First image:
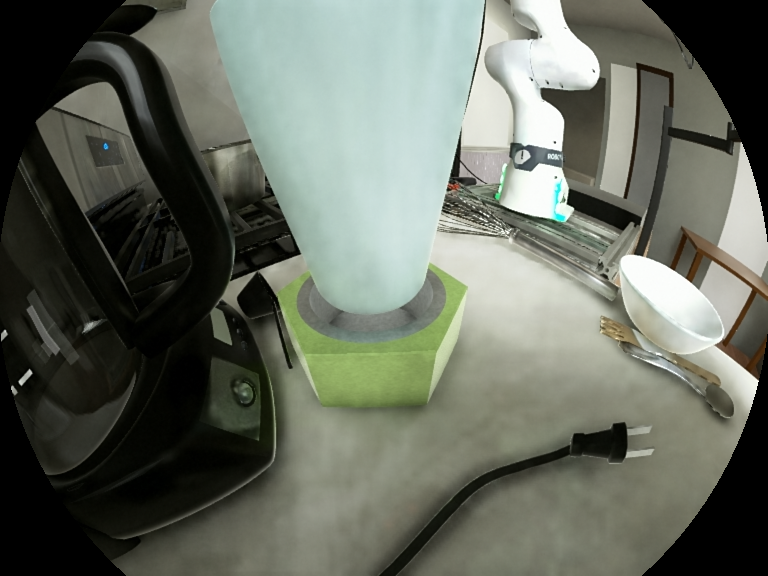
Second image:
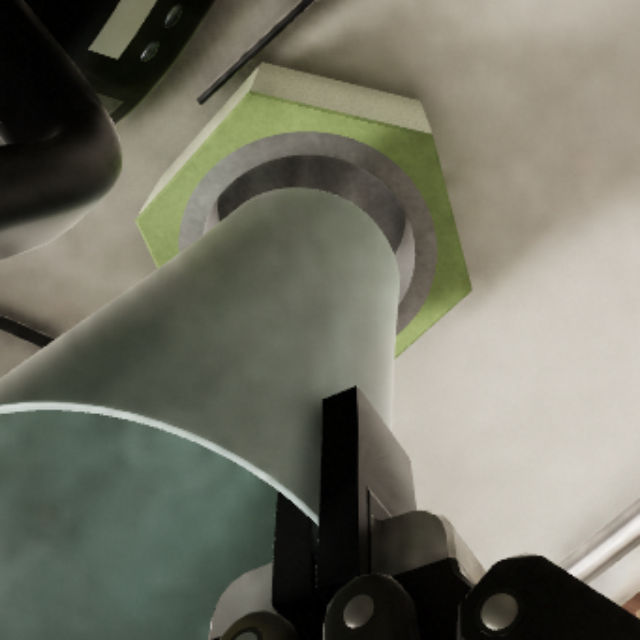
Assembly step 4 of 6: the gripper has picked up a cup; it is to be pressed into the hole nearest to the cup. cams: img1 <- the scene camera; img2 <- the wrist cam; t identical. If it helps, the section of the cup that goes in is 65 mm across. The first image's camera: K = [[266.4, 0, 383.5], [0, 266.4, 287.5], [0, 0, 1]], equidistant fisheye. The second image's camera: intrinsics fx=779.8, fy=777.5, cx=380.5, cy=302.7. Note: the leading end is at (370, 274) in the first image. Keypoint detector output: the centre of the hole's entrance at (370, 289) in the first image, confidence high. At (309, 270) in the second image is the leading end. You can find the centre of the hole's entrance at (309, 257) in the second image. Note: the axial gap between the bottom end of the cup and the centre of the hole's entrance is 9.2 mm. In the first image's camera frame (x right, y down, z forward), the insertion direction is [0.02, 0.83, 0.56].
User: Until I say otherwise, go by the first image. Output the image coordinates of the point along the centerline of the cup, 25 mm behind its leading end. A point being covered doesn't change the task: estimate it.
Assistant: (366, 236)
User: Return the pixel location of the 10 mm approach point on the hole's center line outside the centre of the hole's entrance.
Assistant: (369, 273)
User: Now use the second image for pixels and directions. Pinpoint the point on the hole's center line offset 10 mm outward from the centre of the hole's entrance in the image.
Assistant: (308, 270)
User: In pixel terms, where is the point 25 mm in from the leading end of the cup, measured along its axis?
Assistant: (288, 310)
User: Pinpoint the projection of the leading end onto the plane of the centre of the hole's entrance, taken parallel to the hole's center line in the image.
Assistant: (310, 258)
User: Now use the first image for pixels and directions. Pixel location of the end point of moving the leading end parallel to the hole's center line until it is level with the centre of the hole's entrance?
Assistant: (371, 289)
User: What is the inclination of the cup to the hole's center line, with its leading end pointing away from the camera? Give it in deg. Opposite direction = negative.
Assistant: 12
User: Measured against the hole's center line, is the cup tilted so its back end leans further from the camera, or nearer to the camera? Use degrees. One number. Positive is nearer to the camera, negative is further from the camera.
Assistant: 12
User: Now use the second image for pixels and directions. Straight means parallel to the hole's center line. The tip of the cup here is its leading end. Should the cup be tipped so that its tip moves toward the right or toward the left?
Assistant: Its tip should move toward the left.
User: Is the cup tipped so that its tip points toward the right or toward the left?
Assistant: Its tip points toward the right.
